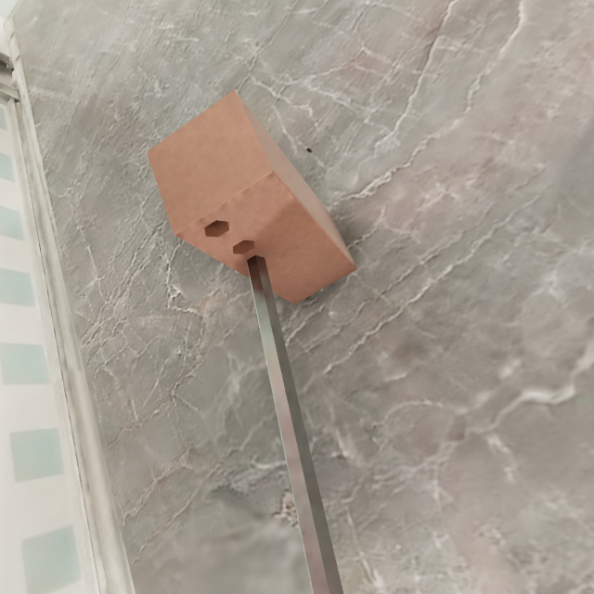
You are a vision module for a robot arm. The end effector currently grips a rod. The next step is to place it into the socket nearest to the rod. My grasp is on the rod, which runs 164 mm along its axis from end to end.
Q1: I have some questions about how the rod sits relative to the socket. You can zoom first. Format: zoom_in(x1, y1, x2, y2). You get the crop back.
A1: zoom_in(200, 220, 350, 370)
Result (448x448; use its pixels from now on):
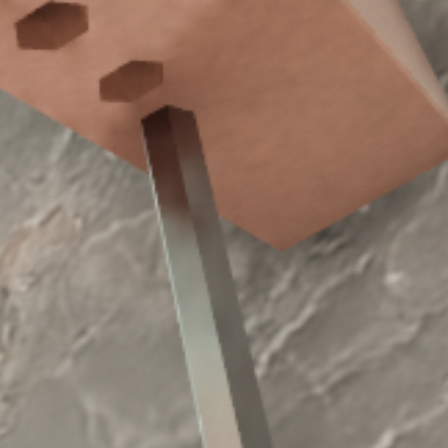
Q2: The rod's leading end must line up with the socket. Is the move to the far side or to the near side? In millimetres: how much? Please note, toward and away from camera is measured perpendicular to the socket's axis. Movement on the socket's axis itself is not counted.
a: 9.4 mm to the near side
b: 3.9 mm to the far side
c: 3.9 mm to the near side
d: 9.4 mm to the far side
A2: c
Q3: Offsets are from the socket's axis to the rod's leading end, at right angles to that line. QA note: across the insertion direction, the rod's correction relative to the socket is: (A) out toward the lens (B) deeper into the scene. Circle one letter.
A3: A
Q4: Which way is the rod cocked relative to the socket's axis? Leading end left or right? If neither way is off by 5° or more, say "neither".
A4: right
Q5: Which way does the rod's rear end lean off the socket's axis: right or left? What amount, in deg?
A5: 7° left
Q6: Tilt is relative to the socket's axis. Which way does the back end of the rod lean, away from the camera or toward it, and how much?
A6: Toward the camera, 15 degrees.
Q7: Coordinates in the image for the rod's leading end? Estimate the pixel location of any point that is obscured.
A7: (168, 126)
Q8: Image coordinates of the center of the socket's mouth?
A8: (131, 81)
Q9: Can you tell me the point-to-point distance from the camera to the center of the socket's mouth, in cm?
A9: 11.1 cm
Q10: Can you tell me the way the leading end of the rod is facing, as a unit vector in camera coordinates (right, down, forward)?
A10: [-0.21, -0.76, 0.61]
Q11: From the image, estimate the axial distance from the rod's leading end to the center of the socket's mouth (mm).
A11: 3.0
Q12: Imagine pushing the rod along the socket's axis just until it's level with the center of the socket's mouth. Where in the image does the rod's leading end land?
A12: (156, 97)
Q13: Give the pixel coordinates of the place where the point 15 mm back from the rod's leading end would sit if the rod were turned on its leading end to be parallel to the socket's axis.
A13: (230, 278)
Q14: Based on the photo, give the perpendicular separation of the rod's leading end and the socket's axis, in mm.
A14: 4.2
